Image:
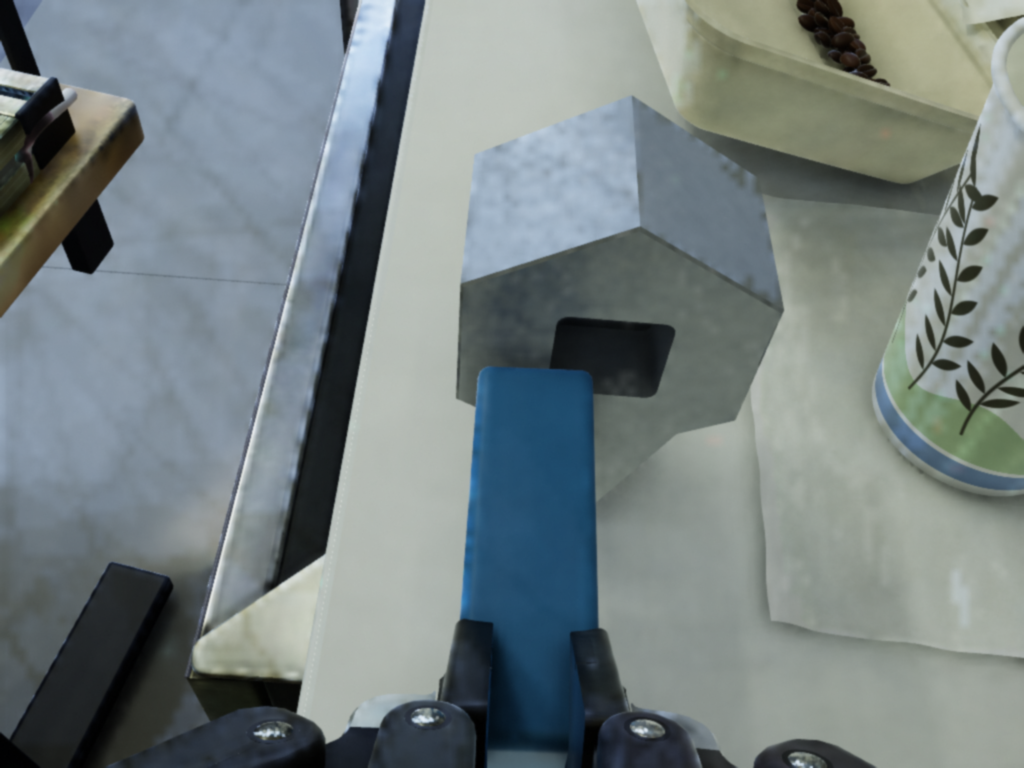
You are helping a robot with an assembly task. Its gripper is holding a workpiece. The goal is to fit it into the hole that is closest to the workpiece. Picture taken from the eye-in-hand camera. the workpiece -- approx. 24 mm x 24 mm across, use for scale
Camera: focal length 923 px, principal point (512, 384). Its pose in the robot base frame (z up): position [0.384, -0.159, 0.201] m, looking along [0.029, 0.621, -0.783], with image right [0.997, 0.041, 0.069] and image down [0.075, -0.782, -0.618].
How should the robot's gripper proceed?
Turn the workpiece 3 deg clockwise, as seen from its back end. Shift the workpiece 16.3 mm right and 3.6 mm to the near side. Then slide it straight in.
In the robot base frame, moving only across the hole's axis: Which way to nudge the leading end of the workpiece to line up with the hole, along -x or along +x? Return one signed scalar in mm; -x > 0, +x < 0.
-15.8
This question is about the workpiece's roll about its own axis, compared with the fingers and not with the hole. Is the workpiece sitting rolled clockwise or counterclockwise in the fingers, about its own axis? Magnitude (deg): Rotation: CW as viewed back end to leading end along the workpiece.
1 deg counterclockwise
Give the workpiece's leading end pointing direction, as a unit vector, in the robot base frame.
[-0.01, 1.00, 0.00]
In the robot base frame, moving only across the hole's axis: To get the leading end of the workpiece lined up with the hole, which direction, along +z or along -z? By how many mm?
5.4 mm +z
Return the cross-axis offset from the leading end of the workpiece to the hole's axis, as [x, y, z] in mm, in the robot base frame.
[15.8, 0.0, 5.4]
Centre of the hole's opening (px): (608, 359)
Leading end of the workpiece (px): (533, 398)
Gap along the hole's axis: 8.2 mm
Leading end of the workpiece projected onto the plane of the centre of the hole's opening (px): (534, 369)
